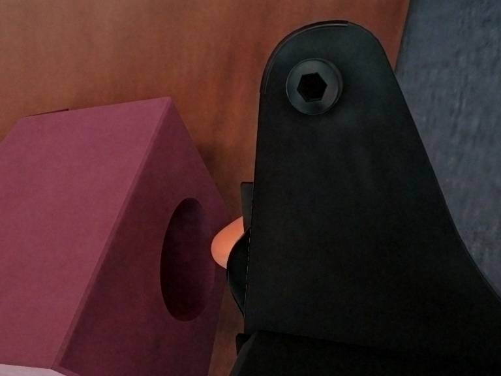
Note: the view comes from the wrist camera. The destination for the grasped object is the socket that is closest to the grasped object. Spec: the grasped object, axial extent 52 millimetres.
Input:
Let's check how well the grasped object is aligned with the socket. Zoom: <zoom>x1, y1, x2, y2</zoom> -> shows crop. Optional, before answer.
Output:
<zoom>40, 106, 310, 376</zoom>
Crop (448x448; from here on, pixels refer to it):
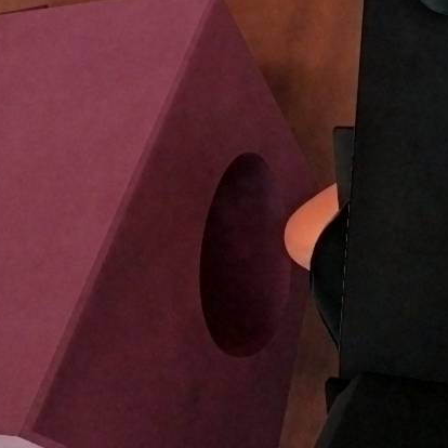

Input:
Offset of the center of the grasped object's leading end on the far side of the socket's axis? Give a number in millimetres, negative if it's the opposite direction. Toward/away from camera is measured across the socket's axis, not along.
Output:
-2

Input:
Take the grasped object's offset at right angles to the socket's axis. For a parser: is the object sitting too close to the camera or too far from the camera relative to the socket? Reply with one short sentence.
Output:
It is too close to the camera.

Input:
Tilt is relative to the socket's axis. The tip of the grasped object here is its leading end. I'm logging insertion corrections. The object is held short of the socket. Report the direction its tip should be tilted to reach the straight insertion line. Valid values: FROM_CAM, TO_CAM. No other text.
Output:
FROM_CAM

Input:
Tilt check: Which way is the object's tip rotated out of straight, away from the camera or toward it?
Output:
The tip is rotated 14.6° toward the camera.

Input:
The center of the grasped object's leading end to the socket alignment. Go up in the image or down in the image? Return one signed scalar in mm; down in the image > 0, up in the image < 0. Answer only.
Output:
3

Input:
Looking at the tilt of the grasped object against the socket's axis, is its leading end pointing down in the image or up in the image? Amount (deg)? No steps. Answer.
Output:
down, 4.7 deg

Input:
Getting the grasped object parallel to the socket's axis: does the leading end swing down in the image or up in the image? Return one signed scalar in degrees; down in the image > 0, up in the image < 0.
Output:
-4.7
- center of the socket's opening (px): (252, 255)
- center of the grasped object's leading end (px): (284, 239)
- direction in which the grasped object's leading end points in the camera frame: [-1.00, 0.09, 0.02]
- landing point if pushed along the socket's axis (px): (248, 239)
